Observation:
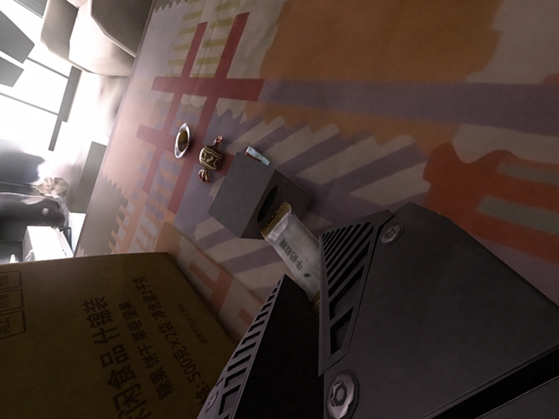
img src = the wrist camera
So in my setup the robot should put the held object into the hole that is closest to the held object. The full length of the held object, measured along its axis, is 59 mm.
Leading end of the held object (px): (272, 216)
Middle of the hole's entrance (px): (267, 204)
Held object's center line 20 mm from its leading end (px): (291, 239)
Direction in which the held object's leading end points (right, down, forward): [-0.55, -0.62, 0.56]
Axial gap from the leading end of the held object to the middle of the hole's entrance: 4.1 mm
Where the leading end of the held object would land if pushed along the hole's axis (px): (267, 213)

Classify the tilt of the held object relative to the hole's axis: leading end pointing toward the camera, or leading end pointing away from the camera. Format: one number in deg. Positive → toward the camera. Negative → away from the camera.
-5

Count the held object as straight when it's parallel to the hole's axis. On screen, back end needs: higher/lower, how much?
Higher, 15°

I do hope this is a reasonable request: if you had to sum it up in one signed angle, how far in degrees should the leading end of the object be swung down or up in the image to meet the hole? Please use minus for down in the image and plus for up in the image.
-15°

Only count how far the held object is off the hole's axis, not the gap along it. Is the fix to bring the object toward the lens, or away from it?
Toward the lens, 4.7 mm.

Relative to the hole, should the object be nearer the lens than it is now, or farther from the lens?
Nearer

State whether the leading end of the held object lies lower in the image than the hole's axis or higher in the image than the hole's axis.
Lower

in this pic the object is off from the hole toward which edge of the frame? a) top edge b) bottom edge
b
